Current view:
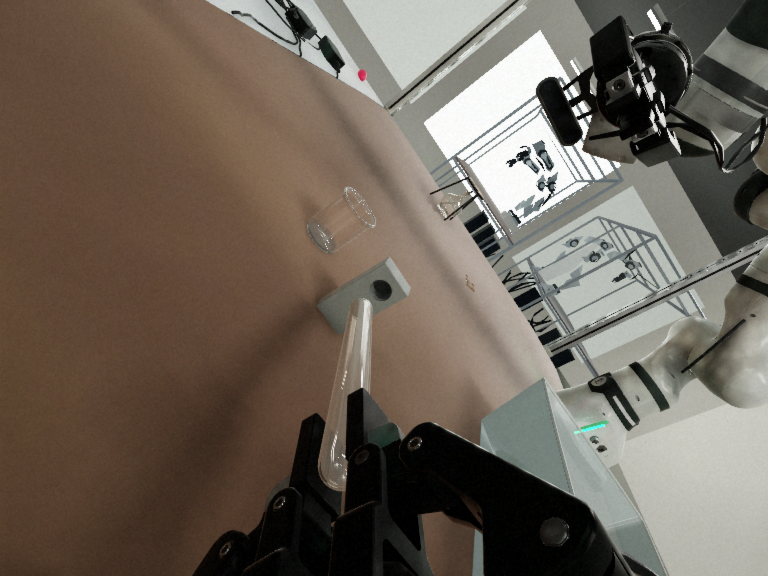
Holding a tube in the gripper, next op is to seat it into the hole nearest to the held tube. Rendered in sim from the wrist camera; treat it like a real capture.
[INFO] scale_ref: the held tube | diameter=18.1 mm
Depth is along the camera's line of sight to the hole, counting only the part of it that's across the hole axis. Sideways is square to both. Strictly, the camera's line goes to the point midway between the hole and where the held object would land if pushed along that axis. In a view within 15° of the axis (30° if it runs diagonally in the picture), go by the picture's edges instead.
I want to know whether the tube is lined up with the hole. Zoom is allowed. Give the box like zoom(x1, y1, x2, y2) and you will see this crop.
zoom(300, 230, 420, 350)
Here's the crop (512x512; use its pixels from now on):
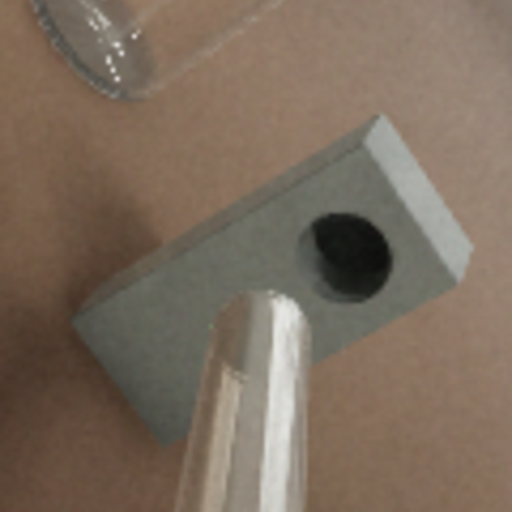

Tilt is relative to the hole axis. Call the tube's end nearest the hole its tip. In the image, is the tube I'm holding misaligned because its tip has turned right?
No

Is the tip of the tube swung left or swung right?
It's swung left.

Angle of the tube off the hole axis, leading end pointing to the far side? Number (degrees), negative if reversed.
+10.0

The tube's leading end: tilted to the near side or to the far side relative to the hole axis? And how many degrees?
far side, 10.0°

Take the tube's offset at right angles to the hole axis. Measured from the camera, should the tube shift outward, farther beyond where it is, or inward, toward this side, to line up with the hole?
Inward

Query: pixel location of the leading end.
(260, 336)

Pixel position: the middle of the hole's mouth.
(343, 258)

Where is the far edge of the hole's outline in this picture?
(321, 297)

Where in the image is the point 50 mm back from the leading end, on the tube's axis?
(247, 443)

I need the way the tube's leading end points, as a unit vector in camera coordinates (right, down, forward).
[-0.02, -0.28, 0.96]

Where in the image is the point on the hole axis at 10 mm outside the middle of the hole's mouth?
(333, 277)

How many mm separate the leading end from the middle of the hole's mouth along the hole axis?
32 mm

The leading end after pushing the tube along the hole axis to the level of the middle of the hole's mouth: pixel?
(298, 271)

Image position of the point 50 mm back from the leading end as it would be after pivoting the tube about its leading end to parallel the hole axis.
(182, 466)
